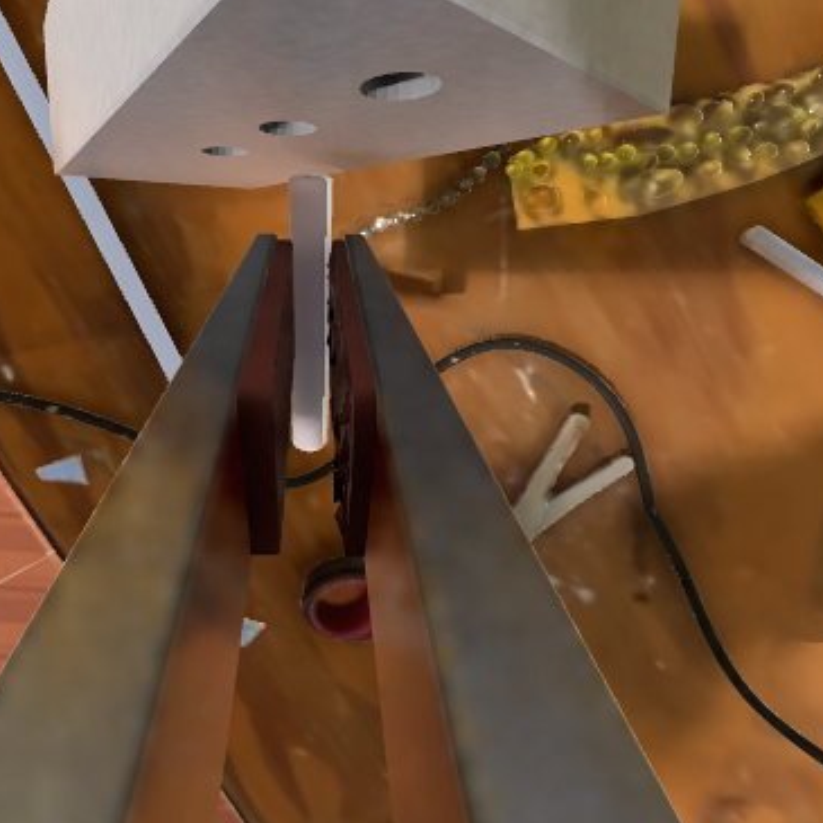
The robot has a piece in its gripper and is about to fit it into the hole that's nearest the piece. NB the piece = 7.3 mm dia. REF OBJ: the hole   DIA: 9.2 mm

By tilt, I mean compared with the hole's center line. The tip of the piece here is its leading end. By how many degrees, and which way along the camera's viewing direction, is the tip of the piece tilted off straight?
12.0° toward the camera
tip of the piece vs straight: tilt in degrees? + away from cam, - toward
-12.0°
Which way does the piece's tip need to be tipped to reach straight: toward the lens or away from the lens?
Away from the lens, by 12.0°.
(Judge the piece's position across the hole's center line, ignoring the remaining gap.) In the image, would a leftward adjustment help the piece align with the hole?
Yes
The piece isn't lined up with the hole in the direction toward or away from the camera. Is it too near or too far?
Too far
